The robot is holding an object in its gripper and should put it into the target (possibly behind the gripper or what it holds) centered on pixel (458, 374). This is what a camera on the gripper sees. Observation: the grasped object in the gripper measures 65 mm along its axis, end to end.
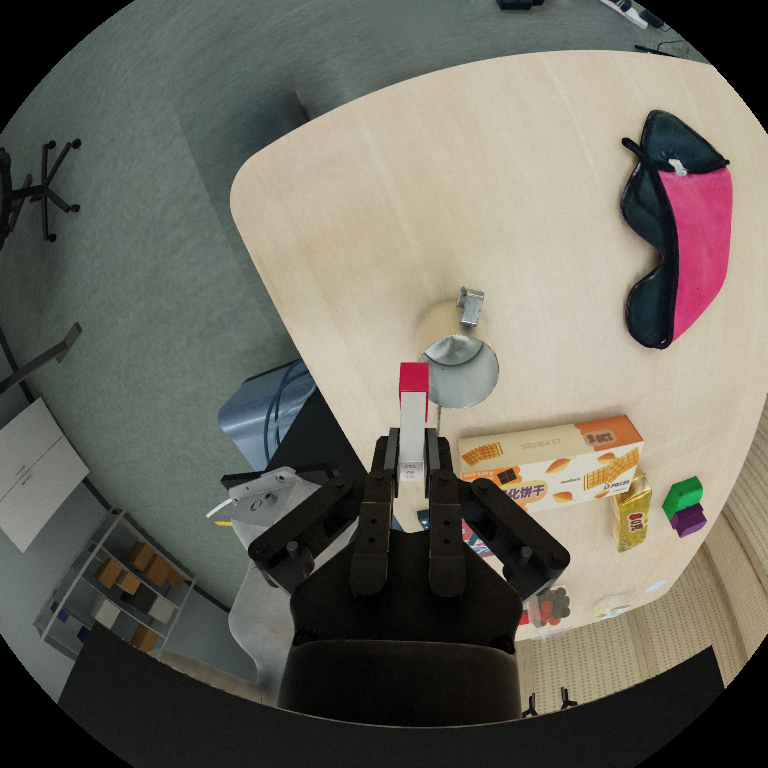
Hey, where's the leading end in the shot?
(414, 380)
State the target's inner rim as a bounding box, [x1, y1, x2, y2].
[417, 335, 498, 408]
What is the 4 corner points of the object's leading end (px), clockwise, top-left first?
(400, 361), (428, 362), (427, 396), (402, 395)
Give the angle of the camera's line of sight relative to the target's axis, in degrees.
28.2
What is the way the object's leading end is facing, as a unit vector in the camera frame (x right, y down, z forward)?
[0.08, -0.81, 0.58]
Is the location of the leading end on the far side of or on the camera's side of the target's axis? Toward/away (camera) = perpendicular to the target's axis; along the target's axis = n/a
camera's side
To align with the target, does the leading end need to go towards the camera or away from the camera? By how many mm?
8 mm away
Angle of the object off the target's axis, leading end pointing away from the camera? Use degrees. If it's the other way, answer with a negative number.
-24.5
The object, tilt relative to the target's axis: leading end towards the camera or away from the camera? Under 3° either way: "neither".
towards
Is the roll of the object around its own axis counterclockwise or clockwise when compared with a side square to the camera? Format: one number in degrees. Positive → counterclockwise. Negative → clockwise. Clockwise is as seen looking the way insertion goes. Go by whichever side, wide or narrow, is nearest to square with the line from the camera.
1.6
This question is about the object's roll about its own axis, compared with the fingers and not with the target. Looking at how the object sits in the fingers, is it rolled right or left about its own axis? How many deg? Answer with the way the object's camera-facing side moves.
0.9° left
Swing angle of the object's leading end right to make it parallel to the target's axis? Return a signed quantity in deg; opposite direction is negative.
-0.4
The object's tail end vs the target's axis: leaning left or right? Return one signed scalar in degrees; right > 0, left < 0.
-0.4
